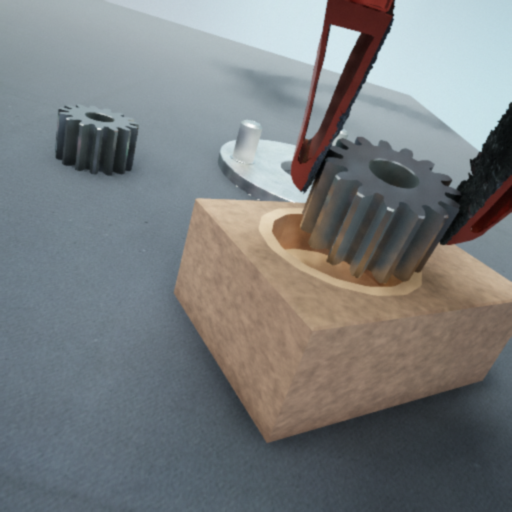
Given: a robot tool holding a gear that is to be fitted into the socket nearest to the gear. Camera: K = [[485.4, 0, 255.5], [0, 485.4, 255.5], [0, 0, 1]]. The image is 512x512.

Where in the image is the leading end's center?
(361, 238)
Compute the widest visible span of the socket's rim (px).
144 px
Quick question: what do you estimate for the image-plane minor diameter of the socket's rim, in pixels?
55 px
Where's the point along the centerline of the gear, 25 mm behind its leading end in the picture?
(393, 174)
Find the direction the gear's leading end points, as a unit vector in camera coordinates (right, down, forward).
[-0.24, 0.74, 0.63]
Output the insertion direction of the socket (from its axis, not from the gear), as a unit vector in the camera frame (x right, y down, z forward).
[-0.27, 0.85, 0.45]
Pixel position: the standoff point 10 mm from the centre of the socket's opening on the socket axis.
(351, 219)
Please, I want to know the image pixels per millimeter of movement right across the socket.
3.0
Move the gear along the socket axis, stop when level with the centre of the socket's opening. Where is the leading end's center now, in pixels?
(355, 252)
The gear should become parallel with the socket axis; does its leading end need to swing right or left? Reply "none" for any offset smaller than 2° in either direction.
right
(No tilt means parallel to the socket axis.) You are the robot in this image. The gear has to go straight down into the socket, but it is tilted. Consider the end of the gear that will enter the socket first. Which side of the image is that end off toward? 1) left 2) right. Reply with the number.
1
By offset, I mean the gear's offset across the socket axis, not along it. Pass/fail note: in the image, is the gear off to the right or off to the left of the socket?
Off to the right
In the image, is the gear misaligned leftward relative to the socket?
No
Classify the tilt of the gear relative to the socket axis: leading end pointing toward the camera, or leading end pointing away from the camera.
away
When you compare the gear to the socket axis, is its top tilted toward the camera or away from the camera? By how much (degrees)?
toward, 12°
